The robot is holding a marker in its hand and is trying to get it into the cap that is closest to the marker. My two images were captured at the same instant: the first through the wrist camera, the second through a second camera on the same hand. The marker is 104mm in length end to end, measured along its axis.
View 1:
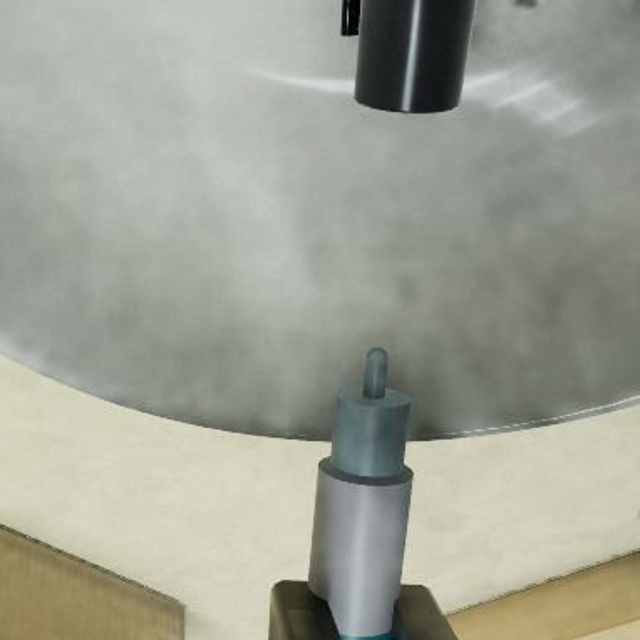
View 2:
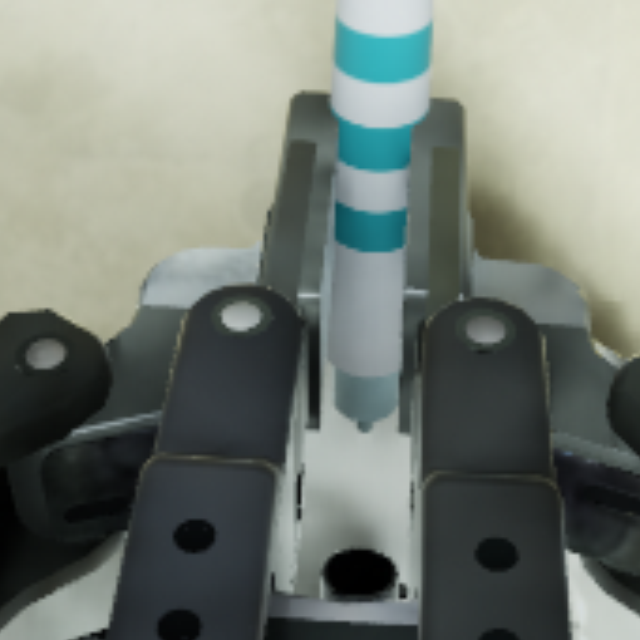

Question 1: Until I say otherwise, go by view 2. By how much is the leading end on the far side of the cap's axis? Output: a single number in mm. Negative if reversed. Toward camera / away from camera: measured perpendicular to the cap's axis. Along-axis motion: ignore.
-3.0

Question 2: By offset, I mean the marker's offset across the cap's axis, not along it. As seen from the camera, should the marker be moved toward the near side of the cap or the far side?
far

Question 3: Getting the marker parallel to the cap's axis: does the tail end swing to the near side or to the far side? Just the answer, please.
Far side

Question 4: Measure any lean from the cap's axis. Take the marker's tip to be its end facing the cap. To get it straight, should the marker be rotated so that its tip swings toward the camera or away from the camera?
Toward the camera

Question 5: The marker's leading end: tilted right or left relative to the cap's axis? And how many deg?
Left, 1°
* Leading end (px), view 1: (378, 346)
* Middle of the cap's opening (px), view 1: (406, 102)
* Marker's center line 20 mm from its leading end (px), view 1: (363, 492)
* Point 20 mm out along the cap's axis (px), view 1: (386, 262)
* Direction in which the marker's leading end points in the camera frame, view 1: [0.03, -0.96, -0.29]
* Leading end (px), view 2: (364, 430)
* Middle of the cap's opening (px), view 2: (359, 572)
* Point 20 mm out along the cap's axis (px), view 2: (361, 473)
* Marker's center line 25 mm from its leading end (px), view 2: (369, 298)
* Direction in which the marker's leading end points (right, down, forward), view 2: [-0.06, 0.68, 0.73]
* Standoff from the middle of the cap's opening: 30.2 mm
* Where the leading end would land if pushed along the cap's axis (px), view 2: (362, 585)
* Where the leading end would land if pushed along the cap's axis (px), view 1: (406, 107)
